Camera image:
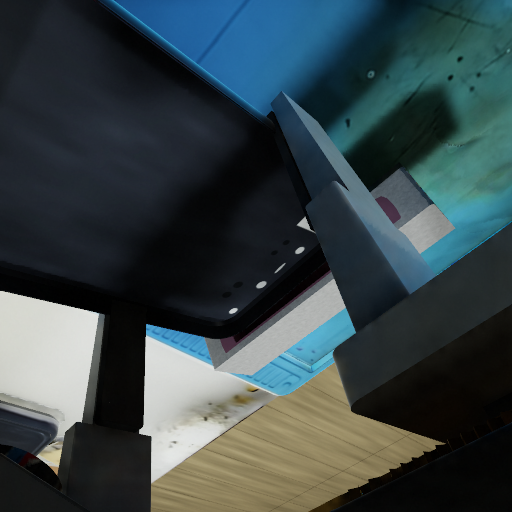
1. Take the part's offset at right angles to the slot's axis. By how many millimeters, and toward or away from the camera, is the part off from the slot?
13 mm toward the camera.
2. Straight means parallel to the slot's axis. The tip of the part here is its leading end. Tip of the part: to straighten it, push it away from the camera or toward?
Away
